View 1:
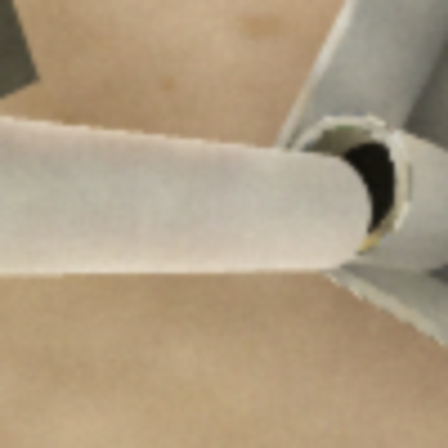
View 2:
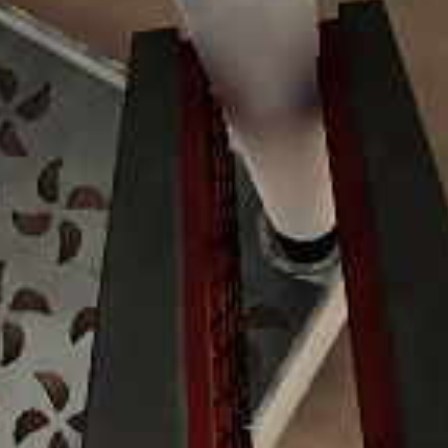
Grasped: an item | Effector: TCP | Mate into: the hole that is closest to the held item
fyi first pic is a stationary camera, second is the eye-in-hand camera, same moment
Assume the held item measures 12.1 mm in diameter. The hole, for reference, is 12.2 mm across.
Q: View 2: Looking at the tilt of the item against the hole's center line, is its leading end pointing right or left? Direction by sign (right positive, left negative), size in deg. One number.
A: -9
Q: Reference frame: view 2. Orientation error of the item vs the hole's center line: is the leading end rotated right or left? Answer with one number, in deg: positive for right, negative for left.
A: -9
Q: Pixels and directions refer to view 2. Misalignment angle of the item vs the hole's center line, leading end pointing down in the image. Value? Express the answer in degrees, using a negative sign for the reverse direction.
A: 4
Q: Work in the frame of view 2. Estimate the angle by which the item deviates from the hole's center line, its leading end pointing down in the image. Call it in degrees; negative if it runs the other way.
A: 4
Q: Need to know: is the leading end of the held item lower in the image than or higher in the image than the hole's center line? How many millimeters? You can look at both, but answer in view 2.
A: Higher, 3 mm
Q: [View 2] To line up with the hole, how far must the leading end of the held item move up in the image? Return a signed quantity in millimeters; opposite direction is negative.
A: -3
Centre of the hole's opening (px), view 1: (342, 184)
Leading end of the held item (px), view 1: (323, 212)
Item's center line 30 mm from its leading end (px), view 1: (138, 203)
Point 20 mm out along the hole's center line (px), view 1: (261, 158)
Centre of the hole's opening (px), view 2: (302, 227)
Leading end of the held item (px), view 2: (304, 205)
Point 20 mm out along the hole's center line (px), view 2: (274, 212)
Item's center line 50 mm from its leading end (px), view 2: (280, 119)
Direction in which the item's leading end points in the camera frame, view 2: [0.09, 0.38, 0.92]
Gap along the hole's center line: 3 mm
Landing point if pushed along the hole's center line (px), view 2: (308, 207)
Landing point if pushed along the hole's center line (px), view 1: (335, 215)
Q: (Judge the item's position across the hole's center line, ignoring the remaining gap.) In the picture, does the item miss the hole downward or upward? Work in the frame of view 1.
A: It misses downward in the picture.
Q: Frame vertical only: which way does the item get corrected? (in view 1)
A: Toward the top
